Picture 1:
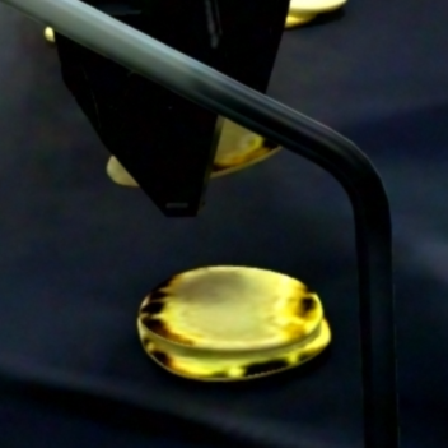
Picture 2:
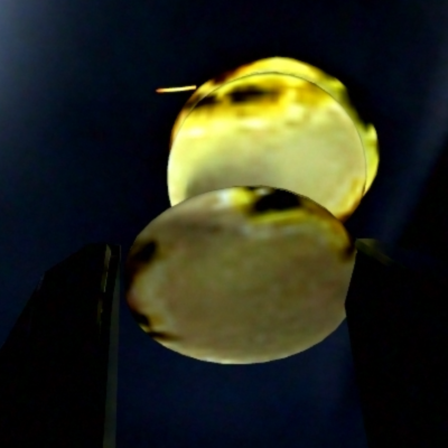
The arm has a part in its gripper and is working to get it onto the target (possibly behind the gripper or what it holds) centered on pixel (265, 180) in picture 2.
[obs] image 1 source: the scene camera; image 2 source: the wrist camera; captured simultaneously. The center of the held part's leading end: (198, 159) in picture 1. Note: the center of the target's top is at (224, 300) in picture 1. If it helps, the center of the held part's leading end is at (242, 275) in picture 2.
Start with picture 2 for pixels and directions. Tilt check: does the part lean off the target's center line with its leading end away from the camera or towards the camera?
towards

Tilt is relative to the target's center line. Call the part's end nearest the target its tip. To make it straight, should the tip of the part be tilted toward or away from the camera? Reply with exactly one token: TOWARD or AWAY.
AWAY

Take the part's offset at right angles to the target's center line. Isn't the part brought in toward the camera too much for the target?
No

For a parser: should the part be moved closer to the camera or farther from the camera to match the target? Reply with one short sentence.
It should be moved closer to the camera.

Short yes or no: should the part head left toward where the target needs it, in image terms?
No

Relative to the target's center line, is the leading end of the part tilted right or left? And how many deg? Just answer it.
right, 2°

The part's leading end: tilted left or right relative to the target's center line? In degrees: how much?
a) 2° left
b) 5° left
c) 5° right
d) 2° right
d

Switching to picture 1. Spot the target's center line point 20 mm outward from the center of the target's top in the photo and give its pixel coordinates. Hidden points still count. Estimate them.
(222, 196)

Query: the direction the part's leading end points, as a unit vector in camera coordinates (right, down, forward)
[0.22, 0.91, 0.34]

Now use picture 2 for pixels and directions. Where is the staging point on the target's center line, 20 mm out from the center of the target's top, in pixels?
(271, 228)

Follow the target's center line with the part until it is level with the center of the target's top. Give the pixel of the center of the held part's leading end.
(239, 209)

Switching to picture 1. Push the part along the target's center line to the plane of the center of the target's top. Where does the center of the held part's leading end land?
(200, 289)
